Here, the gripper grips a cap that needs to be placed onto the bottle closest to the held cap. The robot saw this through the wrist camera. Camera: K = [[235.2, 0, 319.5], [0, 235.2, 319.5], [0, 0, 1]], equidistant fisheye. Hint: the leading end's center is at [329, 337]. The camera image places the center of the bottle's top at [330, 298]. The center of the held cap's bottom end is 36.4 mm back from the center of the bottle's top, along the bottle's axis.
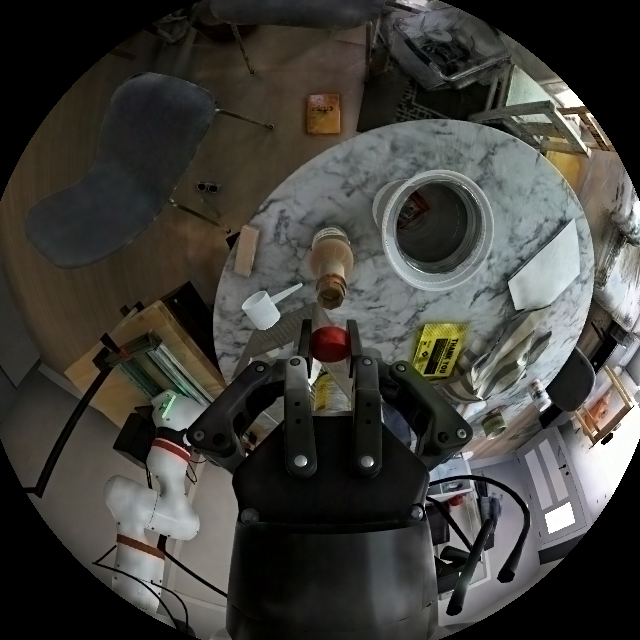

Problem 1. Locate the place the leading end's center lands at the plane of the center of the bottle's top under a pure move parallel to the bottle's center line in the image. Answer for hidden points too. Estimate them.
[329, 308]

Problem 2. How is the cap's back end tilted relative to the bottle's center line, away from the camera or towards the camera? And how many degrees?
13° away

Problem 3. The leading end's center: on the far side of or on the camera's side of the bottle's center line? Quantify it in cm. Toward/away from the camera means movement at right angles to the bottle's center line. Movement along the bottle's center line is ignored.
0.94 cm to the far side

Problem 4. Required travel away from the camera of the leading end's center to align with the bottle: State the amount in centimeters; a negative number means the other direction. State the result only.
-0.94
